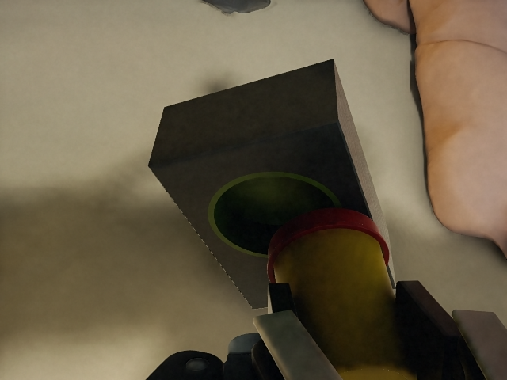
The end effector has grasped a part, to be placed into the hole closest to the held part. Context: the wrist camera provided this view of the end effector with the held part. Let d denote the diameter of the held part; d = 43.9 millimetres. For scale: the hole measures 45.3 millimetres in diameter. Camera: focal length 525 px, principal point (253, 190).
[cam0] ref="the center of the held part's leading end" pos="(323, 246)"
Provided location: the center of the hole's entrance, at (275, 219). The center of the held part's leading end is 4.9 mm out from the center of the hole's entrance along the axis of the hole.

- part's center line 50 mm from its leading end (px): (352, 372)
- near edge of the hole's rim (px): (272, 176)
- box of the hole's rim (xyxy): [213, 176, 337, 255]
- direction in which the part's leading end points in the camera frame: [-0.08, -0.68, 0.73]
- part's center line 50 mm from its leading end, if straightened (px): (328, 377)
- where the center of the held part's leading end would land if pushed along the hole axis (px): (323, 235)
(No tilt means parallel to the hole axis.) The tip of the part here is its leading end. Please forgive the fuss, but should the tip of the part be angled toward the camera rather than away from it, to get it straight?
Yes
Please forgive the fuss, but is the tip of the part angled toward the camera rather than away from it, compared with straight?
No
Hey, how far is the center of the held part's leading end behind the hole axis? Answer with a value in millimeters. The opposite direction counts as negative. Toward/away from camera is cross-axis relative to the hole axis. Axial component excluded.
+9.7
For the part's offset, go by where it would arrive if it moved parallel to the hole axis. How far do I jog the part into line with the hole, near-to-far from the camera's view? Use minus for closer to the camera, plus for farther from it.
-9.7 mm
